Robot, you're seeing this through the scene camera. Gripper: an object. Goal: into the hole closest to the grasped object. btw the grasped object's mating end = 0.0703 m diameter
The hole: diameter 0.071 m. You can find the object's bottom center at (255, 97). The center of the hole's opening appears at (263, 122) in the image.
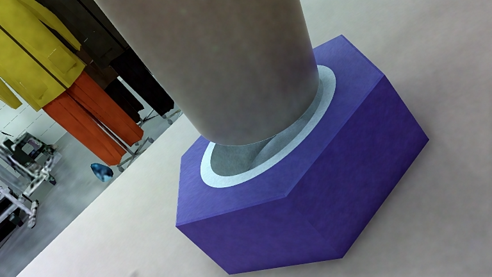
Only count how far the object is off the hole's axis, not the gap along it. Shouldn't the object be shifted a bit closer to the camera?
Yes

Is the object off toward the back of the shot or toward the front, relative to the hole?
Toward the back

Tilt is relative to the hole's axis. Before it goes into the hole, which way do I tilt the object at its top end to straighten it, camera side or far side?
Far side

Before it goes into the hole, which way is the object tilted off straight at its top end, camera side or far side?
Camera side

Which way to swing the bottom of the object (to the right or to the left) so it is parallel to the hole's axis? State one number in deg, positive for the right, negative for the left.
+11

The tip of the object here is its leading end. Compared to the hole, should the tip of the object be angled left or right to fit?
Right.
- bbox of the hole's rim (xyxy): [210, 74, 323, 176]
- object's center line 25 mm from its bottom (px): (236, 59)
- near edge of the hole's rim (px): (284, 147)
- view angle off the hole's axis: 67°
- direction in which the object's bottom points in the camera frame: [0.37, 0.66, 0.66]
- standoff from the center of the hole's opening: 12 mm
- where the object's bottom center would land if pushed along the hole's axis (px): (270, 114)
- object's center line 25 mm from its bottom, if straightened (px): (223, 60)
